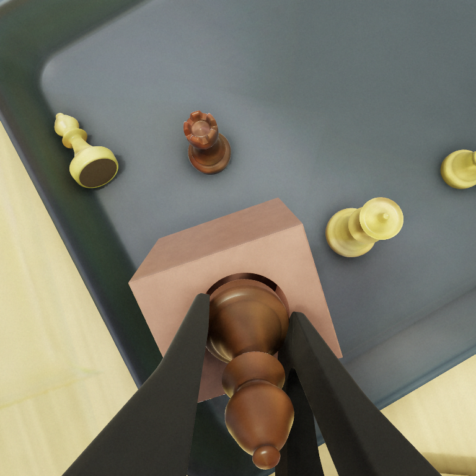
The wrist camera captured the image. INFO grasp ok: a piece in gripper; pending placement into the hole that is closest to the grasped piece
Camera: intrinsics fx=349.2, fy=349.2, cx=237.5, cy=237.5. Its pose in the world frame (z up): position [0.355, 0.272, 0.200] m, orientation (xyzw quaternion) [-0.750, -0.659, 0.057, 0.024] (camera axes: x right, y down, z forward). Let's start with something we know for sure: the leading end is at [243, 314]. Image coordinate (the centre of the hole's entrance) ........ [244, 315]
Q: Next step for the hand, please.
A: Swing the piece's back end 2° toward the camera, pivoting on its leading end. Move the piece 2.0 mm away from the camera. Then slide it straight in.
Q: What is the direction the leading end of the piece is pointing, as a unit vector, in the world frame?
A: [-0.41, -0.07, -0.91]
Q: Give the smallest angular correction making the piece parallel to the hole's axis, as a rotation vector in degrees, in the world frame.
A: [2, -2, -1]
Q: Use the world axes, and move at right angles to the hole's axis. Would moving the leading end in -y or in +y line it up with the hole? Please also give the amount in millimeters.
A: 0.3 mm +y
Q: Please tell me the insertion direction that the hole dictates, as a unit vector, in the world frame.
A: [-0.38, -0.03, -0.92]
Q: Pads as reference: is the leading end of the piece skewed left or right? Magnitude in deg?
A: 1° left
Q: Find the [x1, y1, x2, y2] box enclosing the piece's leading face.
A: [202, 277, 282, 349]
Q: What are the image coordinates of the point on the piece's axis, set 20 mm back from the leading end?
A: [249, 355]
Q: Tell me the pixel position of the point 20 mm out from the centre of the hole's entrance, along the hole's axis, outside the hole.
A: [248, 351]
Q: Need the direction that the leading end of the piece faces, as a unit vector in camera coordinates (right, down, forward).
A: [-0.07, -0.30, 0.95]
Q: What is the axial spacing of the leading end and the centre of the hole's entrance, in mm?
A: 3.3
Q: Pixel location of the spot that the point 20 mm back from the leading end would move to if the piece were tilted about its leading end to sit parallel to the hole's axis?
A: [246, 353]
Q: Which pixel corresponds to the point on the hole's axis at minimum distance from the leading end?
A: [245, 320]
